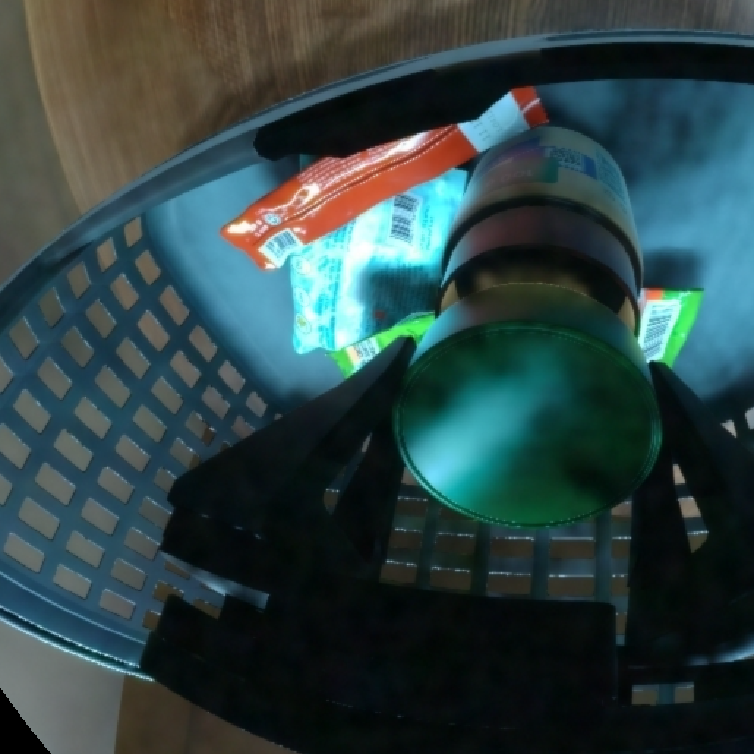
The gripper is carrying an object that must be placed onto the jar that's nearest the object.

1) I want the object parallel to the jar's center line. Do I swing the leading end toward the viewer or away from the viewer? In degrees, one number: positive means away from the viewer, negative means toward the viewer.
-18.2
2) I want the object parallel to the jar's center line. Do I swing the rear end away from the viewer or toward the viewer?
Away
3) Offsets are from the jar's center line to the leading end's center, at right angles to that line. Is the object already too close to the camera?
No
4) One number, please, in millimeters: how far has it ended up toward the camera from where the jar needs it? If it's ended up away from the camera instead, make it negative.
-9.0 mm
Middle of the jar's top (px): (536,331)
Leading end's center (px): (529,395)
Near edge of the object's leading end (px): (540,282)
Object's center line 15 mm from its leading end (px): (526,430)
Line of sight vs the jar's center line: 45.0°
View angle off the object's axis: 35.3°
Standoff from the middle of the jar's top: 16.1 mm
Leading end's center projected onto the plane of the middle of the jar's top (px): (534,352)
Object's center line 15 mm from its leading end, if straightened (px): (525,442)
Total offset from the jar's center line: 9.0 mm
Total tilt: 18.2°
